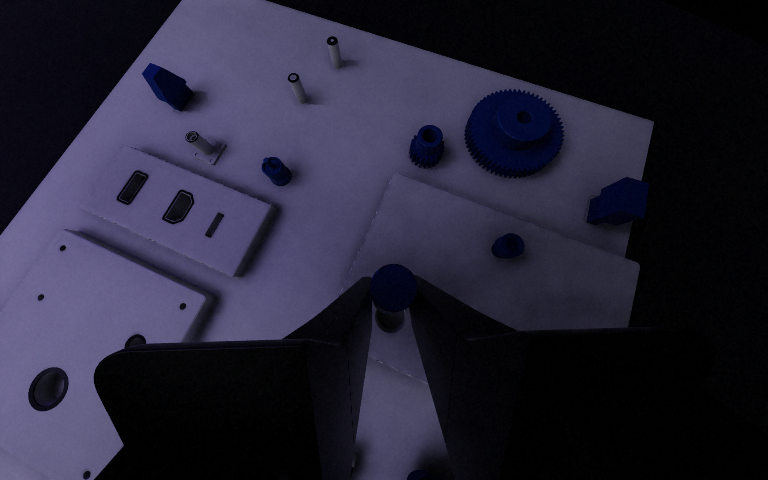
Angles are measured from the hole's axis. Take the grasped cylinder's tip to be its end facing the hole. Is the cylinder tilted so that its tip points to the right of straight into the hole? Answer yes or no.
no

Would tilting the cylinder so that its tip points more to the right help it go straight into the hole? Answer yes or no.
yes

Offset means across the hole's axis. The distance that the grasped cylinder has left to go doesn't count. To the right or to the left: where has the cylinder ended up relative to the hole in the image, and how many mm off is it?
To the left, 1 mm

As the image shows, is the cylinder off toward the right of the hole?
No

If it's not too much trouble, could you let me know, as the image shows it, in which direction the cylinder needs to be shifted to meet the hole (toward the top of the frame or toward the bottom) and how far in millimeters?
Toward the bottom of the frame, 10 mm

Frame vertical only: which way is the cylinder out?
Toward the top

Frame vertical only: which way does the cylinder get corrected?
Toward the bottom

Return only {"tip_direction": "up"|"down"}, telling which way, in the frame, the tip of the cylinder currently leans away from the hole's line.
{"tip_direction": "down"}

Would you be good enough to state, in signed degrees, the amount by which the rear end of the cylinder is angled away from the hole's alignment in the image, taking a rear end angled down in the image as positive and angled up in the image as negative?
-6°

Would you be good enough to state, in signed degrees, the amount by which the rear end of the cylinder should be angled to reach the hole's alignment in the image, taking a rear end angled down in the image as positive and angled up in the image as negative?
+6°
